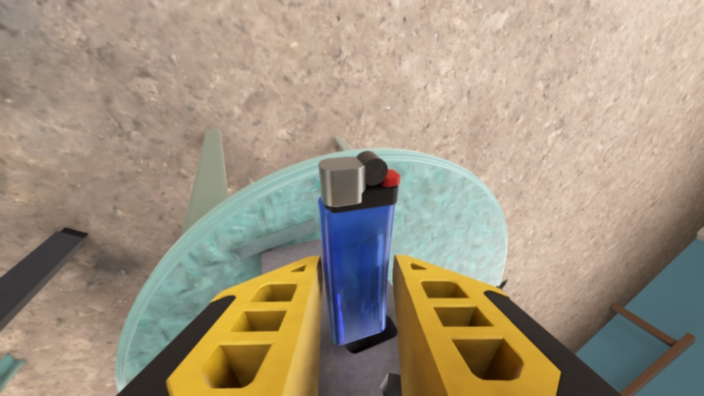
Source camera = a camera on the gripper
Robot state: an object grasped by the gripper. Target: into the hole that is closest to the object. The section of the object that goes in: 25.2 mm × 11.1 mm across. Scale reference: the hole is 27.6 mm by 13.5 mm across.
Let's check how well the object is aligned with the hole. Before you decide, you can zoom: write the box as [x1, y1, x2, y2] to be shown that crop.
[190, 86, 500, 396]
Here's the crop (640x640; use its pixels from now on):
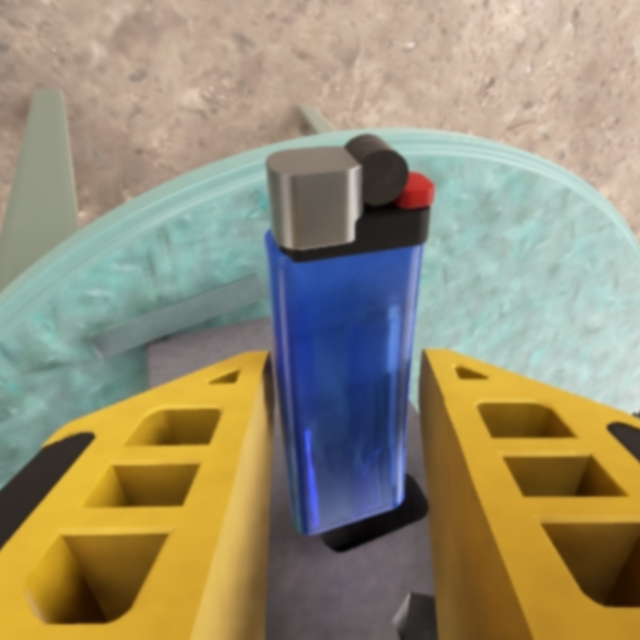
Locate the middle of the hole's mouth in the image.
x=372, y=510
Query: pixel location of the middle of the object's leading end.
x=347, y=500
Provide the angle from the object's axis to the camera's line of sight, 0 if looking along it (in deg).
33
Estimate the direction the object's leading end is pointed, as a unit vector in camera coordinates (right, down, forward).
[0.00, 0.88, 0.47]
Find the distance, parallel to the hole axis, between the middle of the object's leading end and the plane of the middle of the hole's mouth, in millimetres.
12.6 mm
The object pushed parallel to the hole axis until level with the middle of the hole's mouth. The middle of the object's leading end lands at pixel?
x=346, y=536
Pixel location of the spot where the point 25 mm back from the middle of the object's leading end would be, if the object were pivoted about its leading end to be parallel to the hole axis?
x=349, y=417
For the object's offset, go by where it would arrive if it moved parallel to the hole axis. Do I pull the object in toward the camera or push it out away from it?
Push it out away from the camera, 6.8 mm.
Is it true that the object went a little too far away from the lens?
No
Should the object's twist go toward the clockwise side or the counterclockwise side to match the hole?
counterclockwise
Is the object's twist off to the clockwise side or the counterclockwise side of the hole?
clockwise
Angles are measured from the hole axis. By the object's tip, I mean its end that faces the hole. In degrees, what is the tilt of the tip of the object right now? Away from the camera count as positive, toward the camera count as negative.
+2°
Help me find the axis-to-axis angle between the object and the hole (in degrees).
2
